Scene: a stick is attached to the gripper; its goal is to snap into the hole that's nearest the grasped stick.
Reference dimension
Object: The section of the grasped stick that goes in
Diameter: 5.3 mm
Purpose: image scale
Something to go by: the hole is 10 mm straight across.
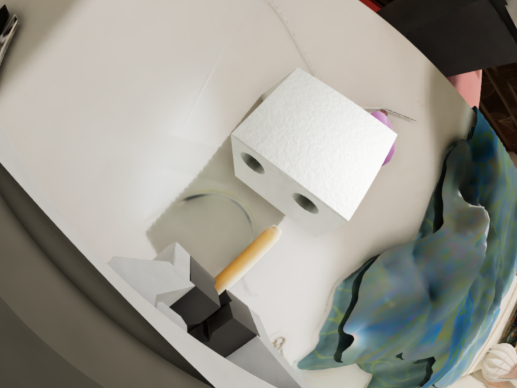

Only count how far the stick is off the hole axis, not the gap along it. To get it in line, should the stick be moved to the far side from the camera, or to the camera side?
To the far side from the camera, 2.0 mm.
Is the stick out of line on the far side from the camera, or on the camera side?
On the camera side, 2.0 mm.
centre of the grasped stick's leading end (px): [277, 228]
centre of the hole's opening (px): [305, 203]
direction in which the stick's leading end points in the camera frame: [0.71, -0.66, 0.26]
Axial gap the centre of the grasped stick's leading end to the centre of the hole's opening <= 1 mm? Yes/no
no
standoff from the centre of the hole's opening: 11.7 mm
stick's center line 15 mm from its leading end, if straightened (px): [244, 269]
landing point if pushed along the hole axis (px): [301, 197]
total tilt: 5°
